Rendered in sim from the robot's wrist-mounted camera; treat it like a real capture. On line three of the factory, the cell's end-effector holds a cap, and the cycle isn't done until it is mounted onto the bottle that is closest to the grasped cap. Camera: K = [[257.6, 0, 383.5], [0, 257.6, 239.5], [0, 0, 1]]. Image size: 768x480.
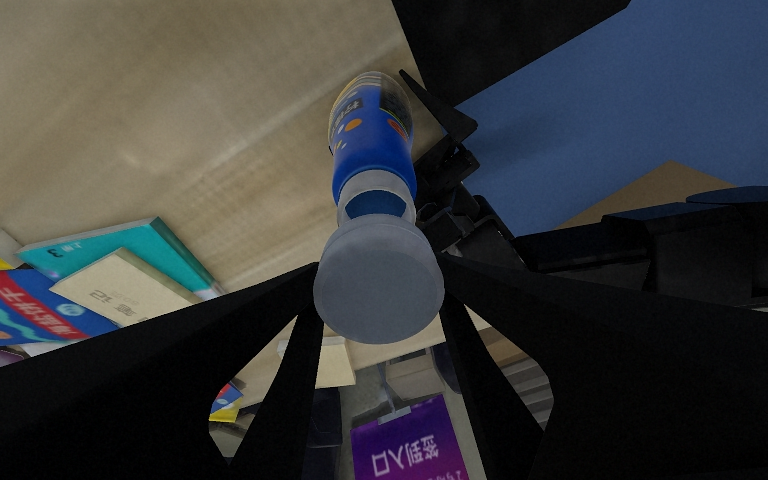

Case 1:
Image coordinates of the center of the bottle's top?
x=376, y=221
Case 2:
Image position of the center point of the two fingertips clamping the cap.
x=378, y=273
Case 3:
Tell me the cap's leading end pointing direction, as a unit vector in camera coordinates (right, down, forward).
[-0.05, -0.45, 0.89]
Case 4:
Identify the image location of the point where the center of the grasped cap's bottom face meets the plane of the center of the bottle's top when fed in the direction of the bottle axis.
x=375, y=227
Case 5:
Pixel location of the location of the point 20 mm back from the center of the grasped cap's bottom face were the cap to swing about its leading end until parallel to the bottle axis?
x=380, y=308
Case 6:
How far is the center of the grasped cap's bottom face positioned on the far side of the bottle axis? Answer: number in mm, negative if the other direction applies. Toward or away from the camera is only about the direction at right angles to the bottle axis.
3.2
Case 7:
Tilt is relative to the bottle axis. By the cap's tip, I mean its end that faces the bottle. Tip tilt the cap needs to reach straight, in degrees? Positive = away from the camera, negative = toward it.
-11°
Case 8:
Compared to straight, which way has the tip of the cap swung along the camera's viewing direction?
Away from the camera
